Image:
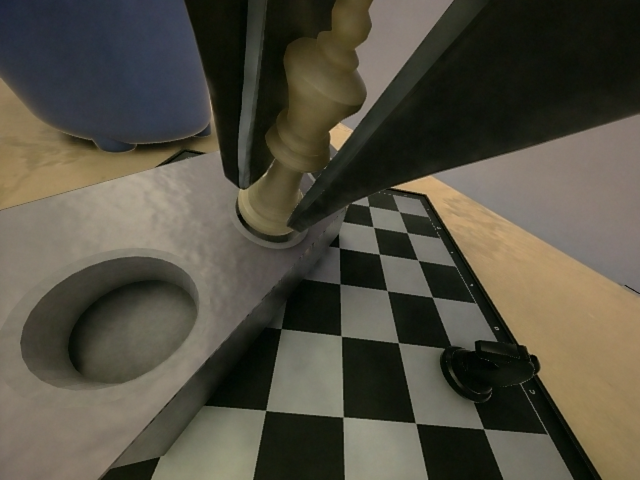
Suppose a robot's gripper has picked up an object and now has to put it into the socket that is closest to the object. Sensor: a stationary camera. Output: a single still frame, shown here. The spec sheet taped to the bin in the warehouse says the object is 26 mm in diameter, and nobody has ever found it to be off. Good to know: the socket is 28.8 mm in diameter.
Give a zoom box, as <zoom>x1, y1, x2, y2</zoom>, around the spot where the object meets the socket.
<zoom>110, 0, 440, 330</zoom>
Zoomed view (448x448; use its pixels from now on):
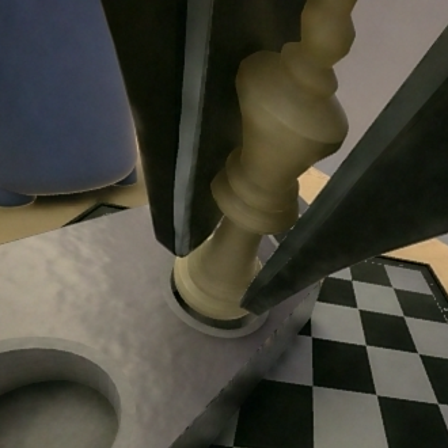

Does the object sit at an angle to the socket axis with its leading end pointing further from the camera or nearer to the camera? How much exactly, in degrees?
further, 10°

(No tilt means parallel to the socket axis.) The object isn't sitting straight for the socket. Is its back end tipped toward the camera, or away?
Toward

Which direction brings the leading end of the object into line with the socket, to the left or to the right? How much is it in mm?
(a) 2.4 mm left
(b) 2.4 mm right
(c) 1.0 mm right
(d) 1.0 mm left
c

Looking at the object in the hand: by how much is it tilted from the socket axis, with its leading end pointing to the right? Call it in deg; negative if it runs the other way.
2

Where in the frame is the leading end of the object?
[221, 280]

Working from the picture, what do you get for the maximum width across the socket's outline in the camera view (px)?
98 px

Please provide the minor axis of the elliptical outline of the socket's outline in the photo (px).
72 px

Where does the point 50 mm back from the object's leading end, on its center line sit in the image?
[298, 97]

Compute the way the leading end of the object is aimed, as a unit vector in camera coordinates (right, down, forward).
[-0.42, 0.35, 0.84]

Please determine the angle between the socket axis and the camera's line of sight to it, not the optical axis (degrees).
41°

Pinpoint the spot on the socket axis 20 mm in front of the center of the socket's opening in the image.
[245, 241]

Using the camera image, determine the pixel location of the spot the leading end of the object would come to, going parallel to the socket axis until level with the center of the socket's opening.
[217, 286]

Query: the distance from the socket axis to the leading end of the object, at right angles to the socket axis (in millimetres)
1.0 mm
